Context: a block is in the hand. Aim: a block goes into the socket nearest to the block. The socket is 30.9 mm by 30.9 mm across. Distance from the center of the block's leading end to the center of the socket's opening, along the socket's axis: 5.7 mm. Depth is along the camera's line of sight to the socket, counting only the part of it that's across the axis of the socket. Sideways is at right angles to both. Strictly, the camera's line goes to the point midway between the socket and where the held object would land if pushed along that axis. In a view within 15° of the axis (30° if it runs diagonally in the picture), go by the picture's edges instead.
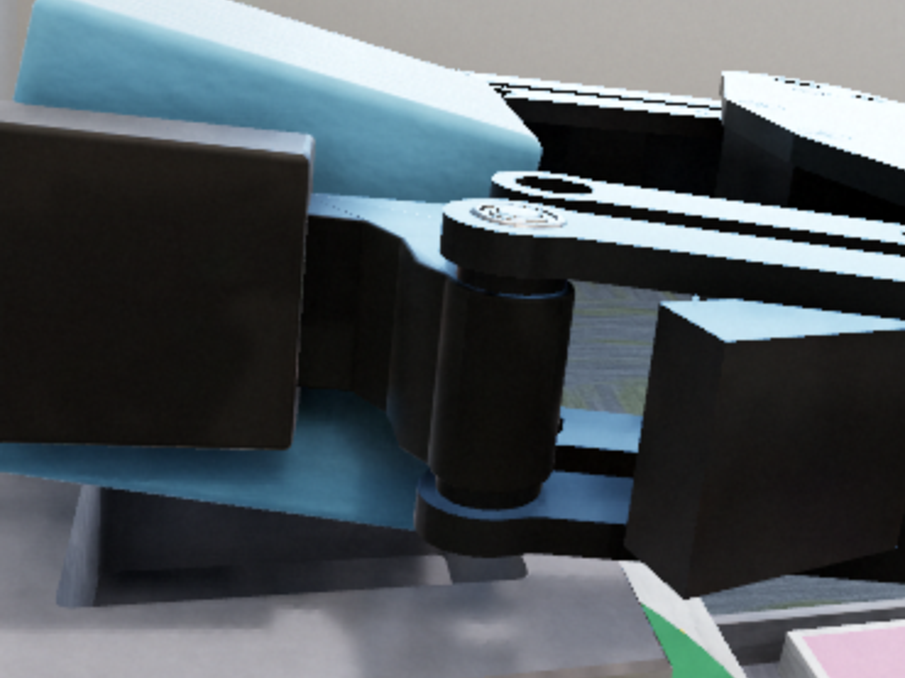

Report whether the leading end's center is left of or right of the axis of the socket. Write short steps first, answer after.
Leading end at (219, 416), socket at (302, 481)
Gap along the axis ≈ 5.7 mm
Pushed straight in, it lands at (215, 480)
Its miss has a component of 87.3 px left
Scale that way ≈ 13.65 px/mm
Offset = 87.3 / 13.65 = 6.4 mm
So: Left

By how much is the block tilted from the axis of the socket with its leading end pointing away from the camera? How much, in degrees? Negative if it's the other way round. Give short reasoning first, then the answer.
If it were straight, the block would be seen about 63° from end-on
It's seen about 66° from end-on
Its upper end leans 66 - 63 = 3° away from the camera, so its leading end points toward the camera
So: -3

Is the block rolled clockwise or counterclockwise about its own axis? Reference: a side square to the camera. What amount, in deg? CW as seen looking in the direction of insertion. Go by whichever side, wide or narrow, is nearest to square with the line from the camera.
Counterclockwise, 1°

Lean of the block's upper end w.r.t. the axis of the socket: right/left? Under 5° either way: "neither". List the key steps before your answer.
Leading end at (219, 416)
20 mm back along its center line: (283, 174)
If it were straight, that would be at (233, 169)
The difference has a component of 50.4 px right
At about 15.02 px/mm, that's 50.4 / 15.02 = 3.4 mm
Its upper end leans asin(3.4 / 20) = 10° that way, so its leading end points left
So: Right

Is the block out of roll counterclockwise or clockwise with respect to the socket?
Clockwise

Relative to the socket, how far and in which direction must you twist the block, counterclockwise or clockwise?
Twist it 4° counterclockwise.

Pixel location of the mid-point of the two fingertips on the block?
(109, 203)

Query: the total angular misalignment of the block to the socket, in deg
10°

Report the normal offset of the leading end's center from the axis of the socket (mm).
6.4 mm
